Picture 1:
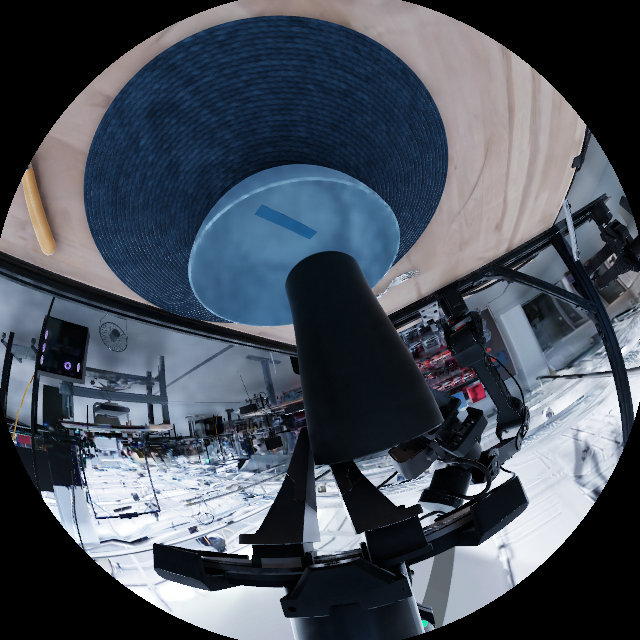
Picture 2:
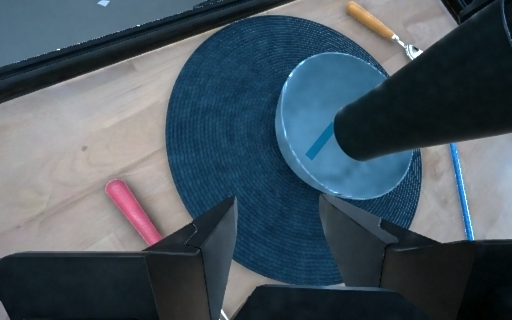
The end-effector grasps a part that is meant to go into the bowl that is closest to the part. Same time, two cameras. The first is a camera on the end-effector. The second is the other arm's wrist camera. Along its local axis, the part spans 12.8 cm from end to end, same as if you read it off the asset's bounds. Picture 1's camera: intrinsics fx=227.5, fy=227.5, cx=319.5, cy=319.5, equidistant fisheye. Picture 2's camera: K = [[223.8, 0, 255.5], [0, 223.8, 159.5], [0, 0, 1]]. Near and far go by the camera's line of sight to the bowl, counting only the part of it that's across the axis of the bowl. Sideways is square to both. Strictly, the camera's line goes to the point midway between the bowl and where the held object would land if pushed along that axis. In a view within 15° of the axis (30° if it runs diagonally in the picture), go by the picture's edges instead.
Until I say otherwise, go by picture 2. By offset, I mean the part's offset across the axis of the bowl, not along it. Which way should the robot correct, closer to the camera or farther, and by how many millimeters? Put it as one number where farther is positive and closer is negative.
+11 mm

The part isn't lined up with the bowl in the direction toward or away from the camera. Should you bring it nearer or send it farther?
Farther

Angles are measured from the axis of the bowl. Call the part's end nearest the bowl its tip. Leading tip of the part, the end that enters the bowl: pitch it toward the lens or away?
Away

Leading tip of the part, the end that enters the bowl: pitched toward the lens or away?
Toward the lens

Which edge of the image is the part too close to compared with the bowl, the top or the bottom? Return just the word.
bottom

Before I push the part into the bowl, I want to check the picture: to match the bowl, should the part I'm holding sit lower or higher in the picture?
higher
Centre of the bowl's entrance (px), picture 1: (300, 275)
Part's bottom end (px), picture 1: (322, 278)
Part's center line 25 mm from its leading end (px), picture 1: (331, 303)
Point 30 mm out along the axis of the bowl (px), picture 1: (310, 308)
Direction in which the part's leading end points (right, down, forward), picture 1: [-0.25, -0.81, 0.52]
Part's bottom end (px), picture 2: (354, 133)
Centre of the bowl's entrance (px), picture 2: (352, 120)
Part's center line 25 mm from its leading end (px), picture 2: (375, 124)
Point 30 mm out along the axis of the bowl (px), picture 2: (374, 108)
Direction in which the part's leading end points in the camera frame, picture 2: [-0.40, 0.23, 0.89]
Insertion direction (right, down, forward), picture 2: [-0.28, 0.22, 0.93]
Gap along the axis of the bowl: 5 mm
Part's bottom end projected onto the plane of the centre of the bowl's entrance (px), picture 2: (351, 135)
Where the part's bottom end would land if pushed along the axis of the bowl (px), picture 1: (321, 274)
